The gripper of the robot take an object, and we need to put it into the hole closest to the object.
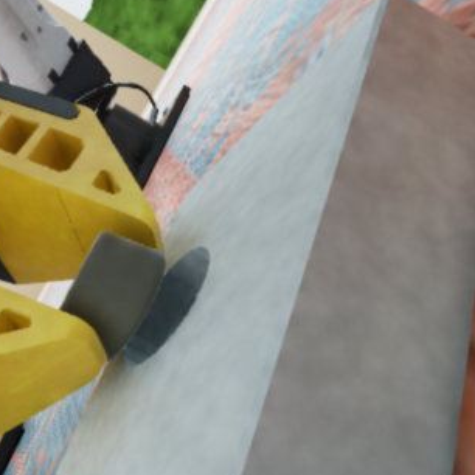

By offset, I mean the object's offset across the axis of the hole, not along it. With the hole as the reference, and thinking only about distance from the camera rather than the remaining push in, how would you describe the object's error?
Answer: Further from the camera than the target
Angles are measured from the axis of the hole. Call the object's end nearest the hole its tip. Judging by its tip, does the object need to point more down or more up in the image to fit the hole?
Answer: down
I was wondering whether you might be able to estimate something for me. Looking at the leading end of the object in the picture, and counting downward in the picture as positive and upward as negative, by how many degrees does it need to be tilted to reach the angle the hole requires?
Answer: +3°
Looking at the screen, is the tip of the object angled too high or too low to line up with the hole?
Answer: Too high
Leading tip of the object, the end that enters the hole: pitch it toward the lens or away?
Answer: Away
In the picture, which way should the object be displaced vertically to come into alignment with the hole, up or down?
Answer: Up
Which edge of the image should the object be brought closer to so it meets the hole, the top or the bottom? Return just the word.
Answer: top
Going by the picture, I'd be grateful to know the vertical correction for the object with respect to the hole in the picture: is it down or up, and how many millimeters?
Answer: Up, 3.4 mm
